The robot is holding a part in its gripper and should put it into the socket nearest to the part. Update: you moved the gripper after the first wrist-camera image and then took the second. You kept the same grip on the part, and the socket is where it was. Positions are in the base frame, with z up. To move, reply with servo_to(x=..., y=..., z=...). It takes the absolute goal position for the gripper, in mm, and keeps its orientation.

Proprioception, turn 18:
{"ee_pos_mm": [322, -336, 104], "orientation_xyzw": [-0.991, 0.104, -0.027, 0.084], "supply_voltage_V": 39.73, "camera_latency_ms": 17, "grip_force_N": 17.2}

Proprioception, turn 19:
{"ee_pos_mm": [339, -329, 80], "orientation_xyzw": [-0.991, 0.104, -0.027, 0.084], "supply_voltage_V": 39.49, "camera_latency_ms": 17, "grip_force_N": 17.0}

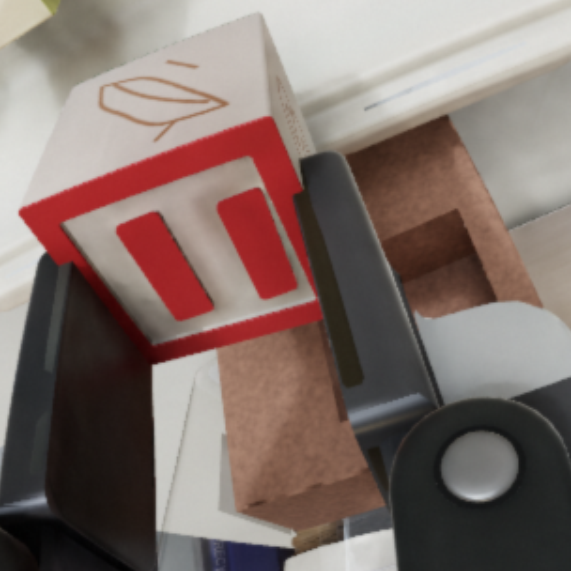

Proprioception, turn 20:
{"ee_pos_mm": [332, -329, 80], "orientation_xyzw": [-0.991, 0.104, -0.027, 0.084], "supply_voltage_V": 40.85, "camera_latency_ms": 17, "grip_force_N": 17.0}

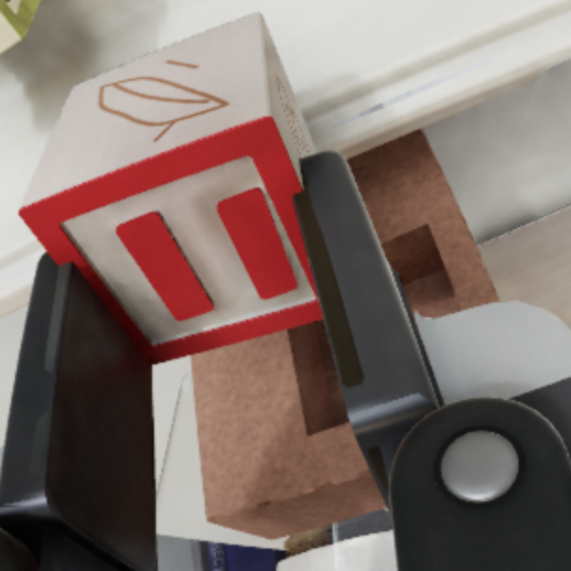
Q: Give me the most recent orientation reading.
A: [-0.991, 0.104, -0.027, 0.084]
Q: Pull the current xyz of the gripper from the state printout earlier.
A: [332, -329, 80]
